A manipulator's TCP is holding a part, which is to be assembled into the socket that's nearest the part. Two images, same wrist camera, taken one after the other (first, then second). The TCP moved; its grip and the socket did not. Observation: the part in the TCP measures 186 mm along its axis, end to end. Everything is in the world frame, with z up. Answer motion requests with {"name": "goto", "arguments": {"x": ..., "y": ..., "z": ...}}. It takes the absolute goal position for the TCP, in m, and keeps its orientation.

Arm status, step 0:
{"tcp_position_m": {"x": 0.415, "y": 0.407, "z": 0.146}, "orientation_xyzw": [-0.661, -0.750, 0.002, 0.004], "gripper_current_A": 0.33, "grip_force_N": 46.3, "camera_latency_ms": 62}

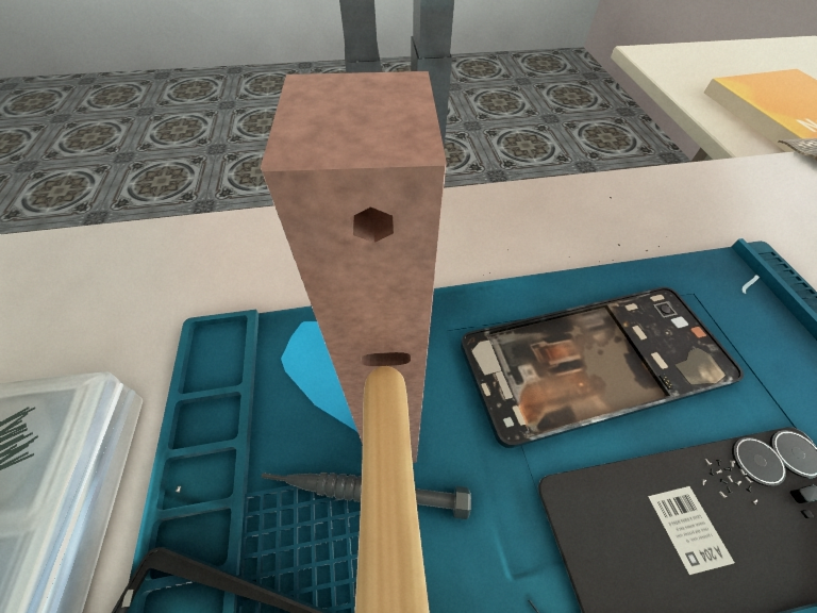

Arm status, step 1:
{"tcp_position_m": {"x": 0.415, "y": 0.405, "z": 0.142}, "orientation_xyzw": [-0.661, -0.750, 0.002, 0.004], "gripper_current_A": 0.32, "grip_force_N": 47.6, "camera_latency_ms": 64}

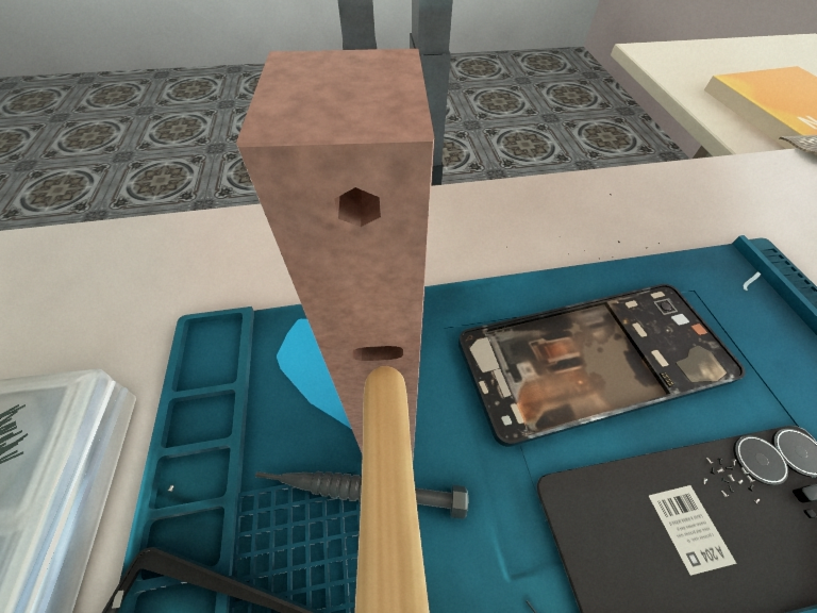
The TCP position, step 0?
{"x": 0.415, "y": 0.407, "z": 0.146}

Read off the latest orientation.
[-0.661, -0.750, 0.002, 0.004]

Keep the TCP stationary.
{"name": "goto", "arguments": {"x": 0.415, "y": 0.405, "z": 0.142}}
